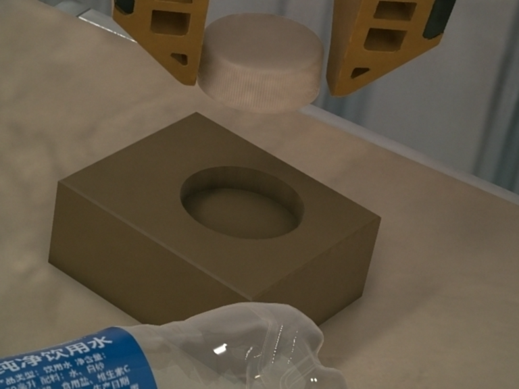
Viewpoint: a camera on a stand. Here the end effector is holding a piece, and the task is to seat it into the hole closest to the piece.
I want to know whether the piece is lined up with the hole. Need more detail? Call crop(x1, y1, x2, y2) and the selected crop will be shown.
crop(110, 0, 390, 280)
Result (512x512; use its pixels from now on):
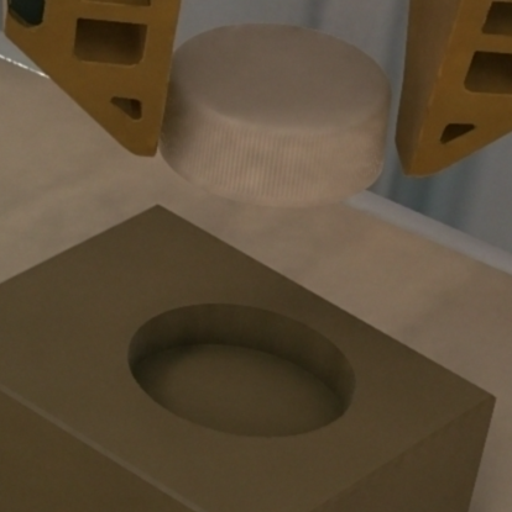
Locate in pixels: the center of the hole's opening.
(242, 368)
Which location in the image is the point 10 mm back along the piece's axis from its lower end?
(277, 93)
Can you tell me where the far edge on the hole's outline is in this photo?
(253, 307)
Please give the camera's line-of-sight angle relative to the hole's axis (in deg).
56
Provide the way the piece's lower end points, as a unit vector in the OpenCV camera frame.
[-0.11, 0.83, 0.55]
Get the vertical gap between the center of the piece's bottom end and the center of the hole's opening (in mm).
31.4
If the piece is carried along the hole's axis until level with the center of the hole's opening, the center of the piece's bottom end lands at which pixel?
(238, 312)
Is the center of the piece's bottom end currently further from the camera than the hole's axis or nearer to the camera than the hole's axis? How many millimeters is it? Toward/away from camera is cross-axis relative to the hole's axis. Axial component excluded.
15.8 mm further
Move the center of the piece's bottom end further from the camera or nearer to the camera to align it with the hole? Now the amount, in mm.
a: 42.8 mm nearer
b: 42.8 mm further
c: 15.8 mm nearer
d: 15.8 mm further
c
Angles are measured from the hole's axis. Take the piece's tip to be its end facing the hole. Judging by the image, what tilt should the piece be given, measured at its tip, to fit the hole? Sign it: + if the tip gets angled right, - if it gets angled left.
-3°
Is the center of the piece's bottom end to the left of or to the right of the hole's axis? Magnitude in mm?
2.2 mm left
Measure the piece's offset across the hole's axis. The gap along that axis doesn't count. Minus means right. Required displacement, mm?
-2.2 mm
